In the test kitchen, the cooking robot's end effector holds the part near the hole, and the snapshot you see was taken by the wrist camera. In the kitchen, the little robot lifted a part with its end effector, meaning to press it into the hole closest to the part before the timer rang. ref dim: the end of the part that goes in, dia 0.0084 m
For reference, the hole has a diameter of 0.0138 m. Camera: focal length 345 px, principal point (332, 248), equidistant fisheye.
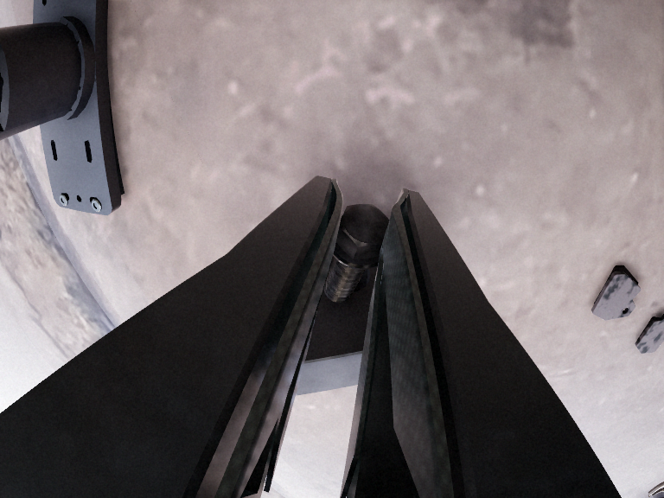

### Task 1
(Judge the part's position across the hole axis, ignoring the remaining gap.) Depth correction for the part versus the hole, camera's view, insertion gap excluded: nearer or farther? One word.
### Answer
farther
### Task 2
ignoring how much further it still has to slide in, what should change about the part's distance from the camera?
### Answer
make it farther
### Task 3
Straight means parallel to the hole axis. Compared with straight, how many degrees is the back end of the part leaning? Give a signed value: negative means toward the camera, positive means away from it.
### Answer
-11°
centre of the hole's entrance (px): (347, 274)
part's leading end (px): (338, 289)
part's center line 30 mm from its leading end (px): (361, 233)
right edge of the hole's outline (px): (370, 274)
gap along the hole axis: 1.7 mm
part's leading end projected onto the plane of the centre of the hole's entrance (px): (338, 292)
